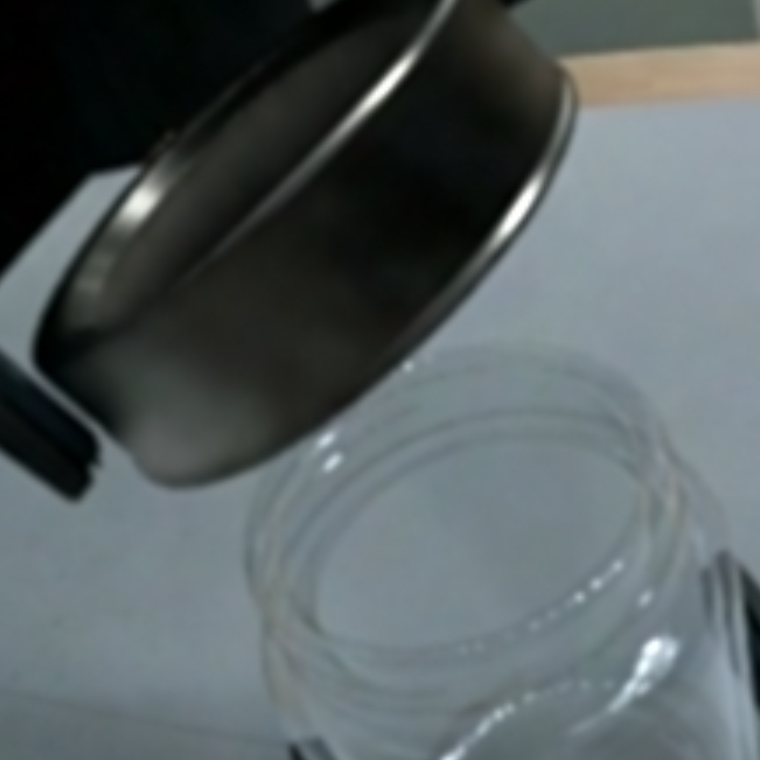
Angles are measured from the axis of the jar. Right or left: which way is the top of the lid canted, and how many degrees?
Left, 20.6 degrees
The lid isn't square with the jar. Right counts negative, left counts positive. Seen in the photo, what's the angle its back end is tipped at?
20.6°
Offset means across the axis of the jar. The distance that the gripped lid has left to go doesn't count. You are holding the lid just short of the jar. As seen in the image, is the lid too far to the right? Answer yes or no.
No
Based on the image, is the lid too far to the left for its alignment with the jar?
Yes
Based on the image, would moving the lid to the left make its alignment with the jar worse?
Yes
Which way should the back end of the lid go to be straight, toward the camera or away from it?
Toward the camera, by 8.0°.
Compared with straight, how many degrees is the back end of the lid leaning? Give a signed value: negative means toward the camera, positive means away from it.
+8.0°
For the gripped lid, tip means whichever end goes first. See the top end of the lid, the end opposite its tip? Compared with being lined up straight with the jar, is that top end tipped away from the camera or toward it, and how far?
Away from the camera, 8.0 degrees.
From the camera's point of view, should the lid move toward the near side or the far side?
Toward the near side.
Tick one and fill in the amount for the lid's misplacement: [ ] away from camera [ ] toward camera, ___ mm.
Away from camera, 12.2 mm
